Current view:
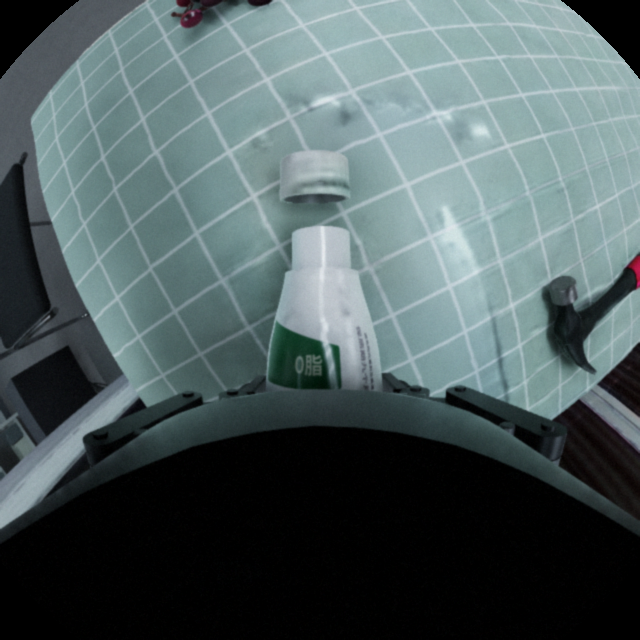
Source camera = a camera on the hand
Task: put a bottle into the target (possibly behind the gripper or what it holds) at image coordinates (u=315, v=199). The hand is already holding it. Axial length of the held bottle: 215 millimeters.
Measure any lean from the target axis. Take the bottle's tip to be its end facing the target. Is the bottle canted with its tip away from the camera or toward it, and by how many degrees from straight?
Tip away from the camera, 14°
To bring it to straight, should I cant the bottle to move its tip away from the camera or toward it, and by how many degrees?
Tip toward the camera, 14°
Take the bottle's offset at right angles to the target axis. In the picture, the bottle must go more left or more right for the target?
More left
